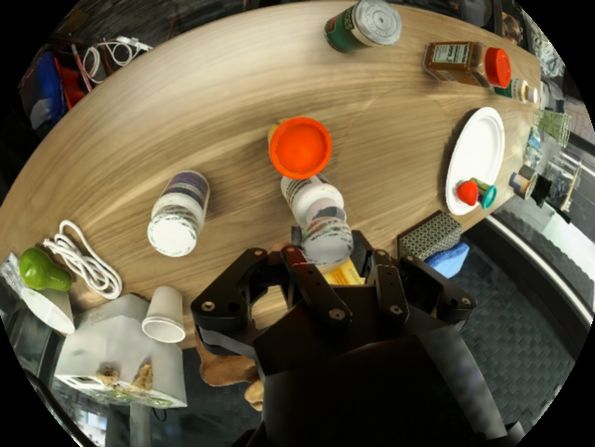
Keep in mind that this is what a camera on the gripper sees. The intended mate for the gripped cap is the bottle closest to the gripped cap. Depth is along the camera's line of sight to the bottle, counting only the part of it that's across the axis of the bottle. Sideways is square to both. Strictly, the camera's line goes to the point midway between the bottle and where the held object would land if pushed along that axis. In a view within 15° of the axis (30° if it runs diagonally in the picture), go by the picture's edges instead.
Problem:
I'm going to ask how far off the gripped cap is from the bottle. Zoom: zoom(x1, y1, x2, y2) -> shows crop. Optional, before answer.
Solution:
zoom(270, 170, 370, 270)
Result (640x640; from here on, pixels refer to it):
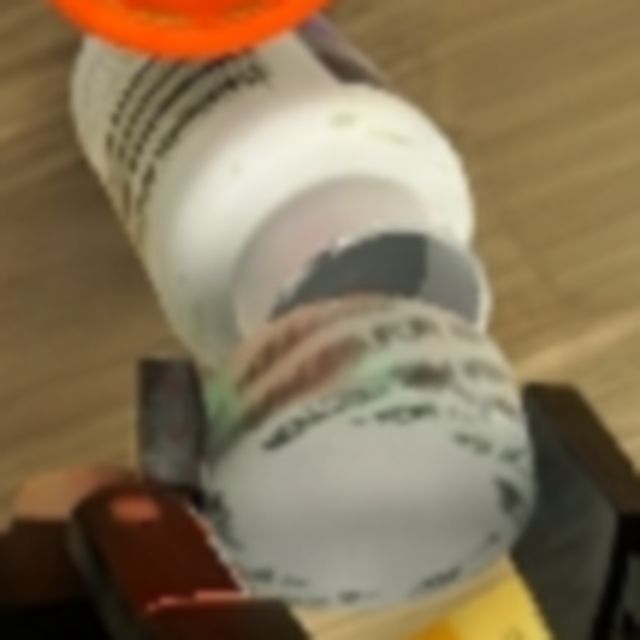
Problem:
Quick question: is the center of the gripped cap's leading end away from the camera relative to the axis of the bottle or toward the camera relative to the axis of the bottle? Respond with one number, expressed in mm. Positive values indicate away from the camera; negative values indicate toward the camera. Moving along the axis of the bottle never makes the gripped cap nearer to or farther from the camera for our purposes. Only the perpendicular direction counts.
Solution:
+2.3
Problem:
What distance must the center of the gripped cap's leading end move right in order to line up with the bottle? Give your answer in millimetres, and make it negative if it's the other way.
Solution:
+7.4
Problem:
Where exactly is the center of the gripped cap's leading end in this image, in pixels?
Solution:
(358, 409)
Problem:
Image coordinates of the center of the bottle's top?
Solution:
(378, 332)
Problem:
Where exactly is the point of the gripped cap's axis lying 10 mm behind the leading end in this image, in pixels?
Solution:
(366, 469)
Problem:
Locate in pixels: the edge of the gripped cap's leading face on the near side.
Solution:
(287, 305)
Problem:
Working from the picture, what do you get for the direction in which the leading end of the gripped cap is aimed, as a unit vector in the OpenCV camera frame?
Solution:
[0.00, -0.67, 0.74]
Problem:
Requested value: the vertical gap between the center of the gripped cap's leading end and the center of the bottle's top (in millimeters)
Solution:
7.0 mm
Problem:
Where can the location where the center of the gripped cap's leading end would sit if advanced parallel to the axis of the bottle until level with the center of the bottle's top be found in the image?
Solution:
(338, 377)
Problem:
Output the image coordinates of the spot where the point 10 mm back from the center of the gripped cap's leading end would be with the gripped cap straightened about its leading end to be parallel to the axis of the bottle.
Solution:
(389, 458)
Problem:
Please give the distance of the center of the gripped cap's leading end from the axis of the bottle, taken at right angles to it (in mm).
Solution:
7.7 mm
